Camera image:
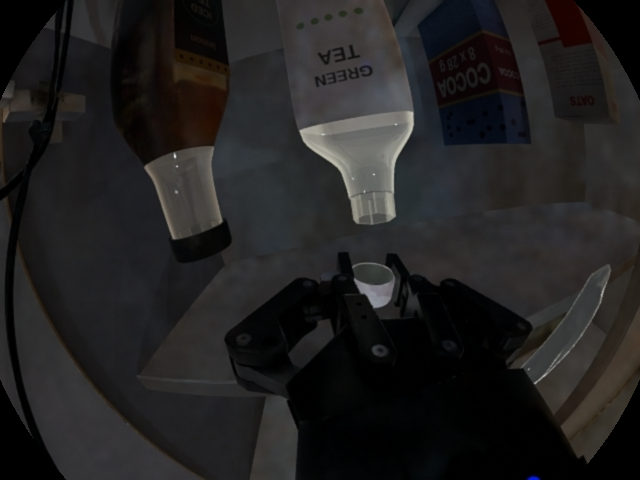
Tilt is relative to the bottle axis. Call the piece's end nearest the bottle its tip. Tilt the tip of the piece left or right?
Left

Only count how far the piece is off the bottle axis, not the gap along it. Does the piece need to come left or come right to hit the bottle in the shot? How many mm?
Right, 4.8 mm
